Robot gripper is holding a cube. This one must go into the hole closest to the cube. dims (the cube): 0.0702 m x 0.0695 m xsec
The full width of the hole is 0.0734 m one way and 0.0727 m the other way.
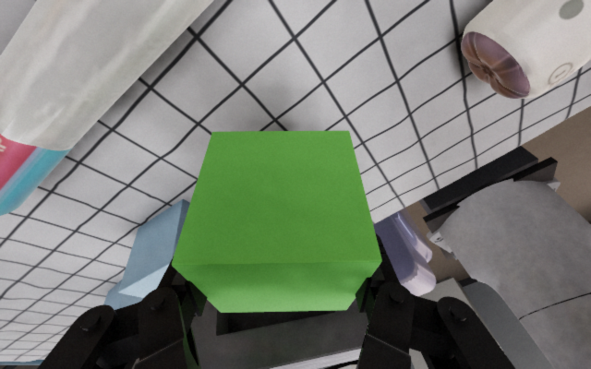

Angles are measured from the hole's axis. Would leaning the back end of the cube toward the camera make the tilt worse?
Yes
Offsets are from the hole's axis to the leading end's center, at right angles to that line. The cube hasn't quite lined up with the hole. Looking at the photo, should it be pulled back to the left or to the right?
It should be pulled back to the left.
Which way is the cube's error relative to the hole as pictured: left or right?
Right
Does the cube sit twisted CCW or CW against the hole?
It sits twisted 9° CW.
